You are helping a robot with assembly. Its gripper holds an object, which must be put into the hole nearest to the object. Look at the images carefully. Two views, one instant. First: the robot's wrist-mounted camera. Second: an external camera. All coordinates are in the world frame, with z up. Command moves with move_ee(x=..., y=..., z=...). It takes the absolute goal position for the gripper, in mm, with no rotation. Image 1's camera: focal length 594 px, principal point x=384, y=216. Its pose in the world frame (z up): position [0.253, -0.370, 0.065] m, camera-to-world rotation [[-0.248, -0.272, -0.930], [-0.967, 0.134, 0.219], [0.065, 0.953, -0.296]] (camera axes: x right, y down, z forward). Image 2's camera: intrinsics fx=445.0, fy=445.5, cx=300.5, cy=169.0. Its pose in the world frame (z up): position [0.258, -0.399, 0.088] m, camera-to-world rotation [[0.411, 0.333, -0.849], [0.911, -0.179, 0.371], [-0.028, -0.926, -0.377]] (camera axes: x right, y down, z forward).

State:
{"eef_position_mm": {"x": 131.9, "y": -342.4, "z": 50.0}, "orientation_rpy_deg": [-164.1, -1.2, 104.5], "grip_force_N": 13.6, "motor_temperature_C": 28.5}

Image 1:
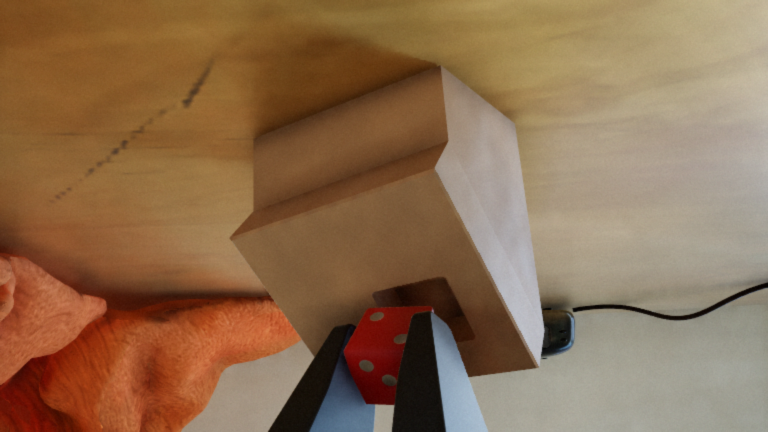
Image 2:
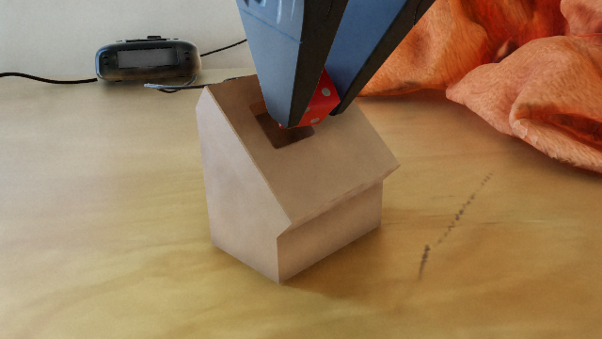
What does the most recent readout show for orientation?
[-164.1, -1.2, 104.5]
